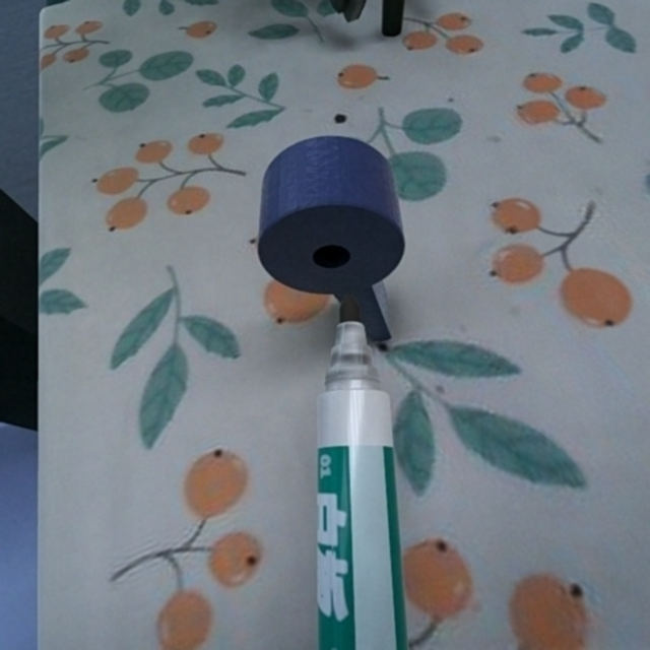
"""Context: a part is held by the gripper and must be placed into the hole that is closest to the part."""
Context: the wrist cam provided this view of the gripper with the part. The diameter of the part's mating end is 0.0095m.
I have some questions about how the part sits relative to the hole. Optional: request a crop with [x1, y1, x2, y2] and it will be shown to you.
[230, 180, 480, 430]
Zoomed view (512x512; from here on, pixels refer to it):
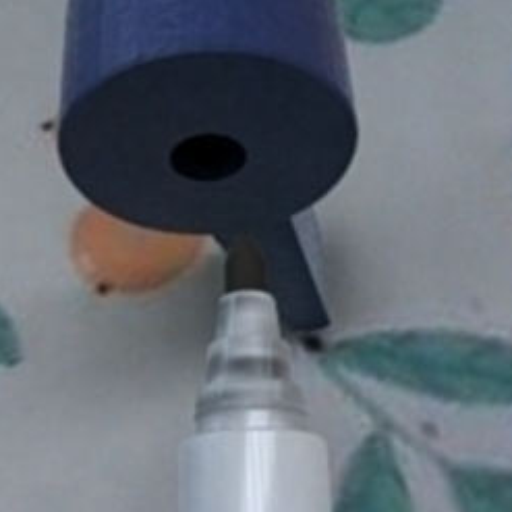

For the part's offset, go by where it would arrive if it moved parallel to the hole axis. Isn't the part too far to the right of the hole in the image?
Yes

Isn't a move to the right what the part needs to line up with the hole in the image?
No

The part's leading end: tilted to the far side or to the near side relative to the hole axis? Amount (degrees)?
Near side, 4°

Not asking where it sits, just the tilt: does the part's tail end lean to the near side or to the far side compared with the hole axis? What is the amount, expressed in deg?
Far side, 4°
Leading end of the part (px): (244, 237)
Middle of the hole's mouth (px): (207, 158)
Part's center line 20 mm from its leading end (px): (250, 394)
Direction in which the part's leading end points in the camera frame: [-0.01, -0.92, 0.39]
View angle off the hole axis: 53°
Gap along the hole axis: 12.1 mm
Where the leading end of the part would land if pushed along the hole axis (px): (239, 157)
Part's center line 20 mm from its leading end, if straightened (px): (253, 390)
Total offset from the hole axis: 4.1 mm
